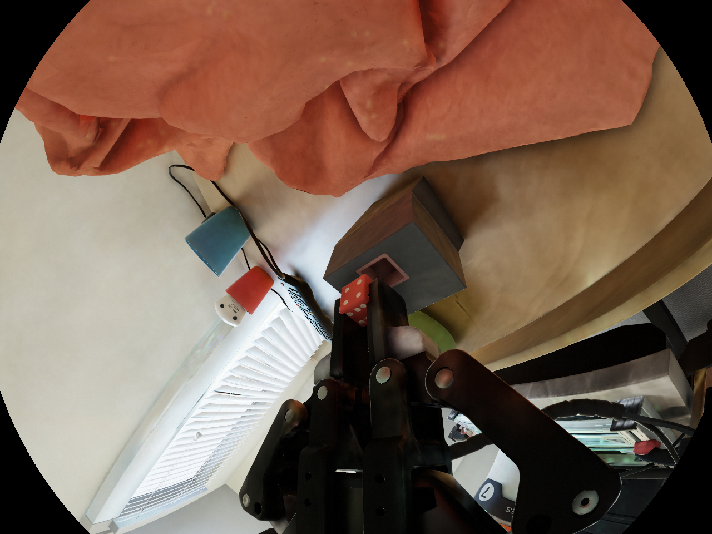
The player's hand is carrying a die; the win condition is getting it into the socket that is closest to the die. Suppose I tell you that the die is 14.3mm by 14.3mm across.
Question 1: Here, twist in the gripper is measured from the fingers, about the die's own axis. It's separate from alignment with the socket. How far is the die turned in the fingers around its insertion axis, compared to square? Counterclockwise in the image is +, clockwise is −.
4°
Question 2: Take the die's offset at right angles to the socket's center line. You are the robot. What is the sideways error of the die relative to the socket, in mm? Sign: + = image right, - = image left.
-7 mm
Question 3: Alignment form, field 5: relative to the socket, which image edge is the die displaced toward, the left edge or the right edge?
Left edge
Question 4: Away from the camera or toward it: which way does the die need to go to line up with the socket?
toward
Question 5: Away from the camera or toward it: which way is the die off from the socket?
away
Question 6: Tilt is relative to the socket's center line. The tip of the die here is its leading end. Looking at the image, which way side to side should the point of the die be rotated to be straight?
Right
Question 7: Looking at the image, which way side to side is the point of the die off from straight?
Left
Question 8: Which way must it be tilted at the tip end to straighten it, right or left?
right
